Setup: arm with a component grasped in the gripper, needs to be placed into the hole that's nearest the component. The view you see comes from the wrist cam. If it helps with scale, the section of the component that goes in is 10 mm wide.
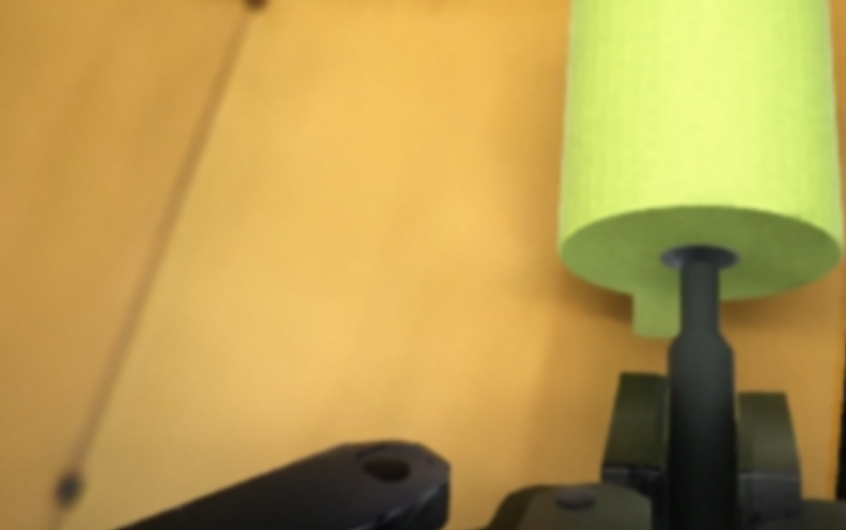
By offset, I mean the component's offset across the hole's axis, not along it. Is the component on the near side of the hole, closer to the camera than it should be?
Yes

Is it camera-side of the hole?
Yes.

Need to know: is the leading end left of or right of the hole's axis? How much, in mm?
0.0 mm

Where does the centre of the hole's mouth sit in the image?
(699, 258)

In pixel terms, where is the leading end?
(699, 268)

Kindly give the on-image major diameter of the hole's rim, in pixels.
74 px

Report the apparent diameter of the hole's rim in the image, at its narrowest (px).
25 px

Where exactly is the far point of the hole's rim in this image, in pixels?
(699, 271)

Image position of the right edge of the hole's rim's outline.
(737, 259)

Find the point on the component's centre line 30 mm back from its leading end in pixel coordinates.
(700, 471)

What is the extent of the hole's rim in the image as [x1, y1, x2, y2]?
[662, 245, 736, 271]

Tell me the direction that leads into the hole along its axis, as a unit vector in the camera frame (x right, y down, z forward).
[0.02, -0.91, 0.42]

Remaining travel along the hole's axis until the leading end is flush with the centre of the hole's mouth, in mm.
2.3 mm

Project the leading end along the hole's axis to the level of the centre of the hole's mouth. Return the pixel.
(699, 254)
